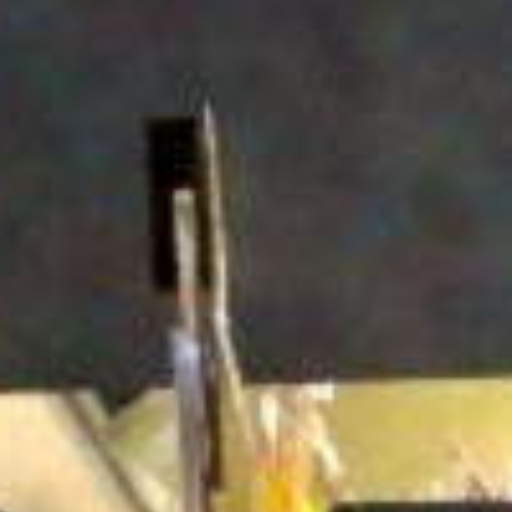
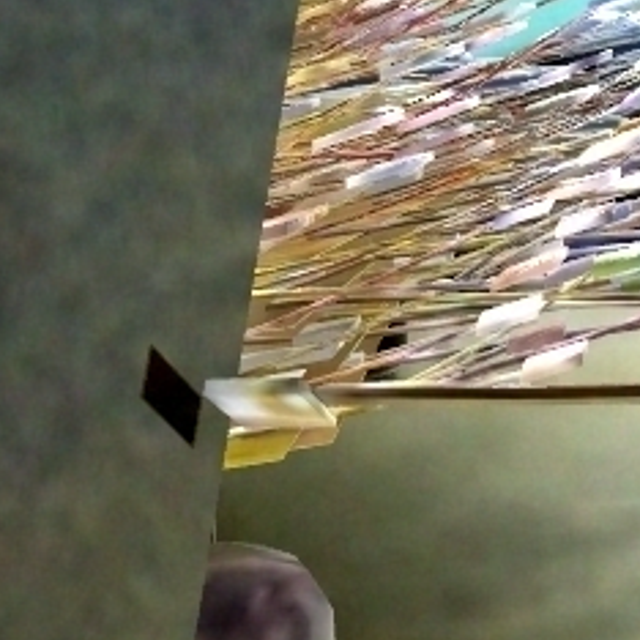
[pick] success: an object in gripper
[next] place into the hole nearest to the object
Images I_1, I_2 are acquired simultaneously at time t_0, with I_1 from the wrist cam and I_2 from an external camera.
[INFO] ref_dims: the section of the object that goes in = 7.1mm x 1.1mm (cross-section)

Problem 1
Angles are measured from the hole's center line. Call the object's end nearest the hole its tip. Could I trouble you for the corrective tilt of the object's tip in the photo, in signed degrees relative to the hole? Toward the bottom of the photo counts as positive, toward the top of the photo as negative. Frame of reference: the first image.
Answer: -4°
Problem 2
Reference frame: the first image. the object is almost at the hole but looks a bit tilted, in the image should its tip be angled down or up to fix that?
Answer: its tip should be angled up.
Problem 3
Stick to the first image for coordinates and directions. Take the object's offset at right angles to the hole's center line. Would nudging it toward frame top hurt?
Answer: No
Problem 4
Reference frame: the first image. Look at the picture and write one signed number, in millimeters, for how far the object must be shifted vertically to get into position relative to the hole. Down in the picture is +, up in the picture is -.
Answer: -2.0 mm
